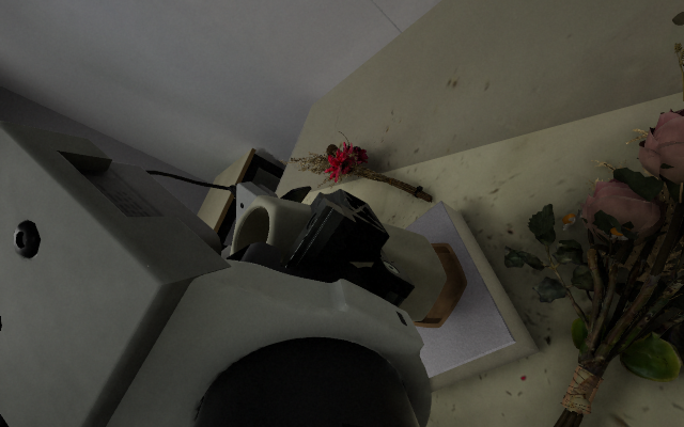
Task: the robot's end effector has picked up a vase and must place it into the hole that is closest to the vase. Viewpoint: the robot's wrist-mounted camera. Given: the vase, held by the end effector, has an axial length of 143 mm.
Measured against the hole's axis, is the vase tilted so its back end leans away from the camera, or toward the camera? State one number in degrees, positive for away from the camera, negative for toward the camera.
-13

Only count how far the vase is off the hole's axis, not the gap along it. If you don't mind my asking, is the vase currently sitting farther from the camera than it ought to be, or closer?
closer

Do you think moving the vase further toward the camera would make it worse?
Yes

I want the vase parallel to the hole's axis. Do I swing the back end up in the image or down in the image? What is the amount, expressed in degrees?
Up, 5°

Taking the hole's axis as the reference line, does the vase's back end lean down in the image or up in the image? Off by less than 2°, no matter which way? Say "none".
Down

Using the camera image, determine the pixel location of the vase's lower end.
(403, 276)

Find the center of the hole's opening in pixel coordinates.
(424, 282)

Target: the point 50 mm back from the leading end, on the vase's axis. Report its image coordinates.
(366, 266)

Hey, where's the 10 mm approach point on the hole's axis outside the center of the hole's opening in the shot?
(417, 279)

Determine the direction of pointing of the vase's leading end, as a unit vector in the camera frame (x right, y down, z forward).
[0.67, 0.29, 0.68]

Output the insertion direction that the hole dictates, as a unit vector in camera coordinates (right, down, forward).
[0.77, 0.41, 0.49]

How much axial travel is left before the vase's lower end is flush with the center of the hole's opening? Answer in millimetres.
35.9 mm

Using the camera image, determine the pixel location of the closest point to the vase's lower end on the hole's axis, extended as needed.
(397, 270)

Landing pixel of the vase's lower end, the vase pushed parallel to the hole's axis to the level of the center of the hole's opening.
(430, 288)

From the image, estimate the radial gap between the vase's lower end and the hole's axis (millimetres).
9.1 mm
